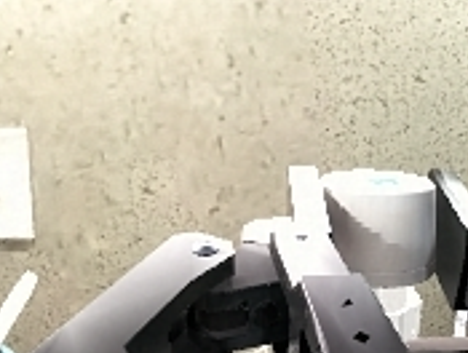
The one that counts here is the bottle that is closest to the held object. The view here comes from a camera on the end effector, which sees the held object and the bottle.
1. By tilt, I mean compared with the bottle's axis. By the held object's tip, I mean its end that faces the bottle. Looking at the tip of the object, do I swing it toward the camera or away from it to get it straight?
Away
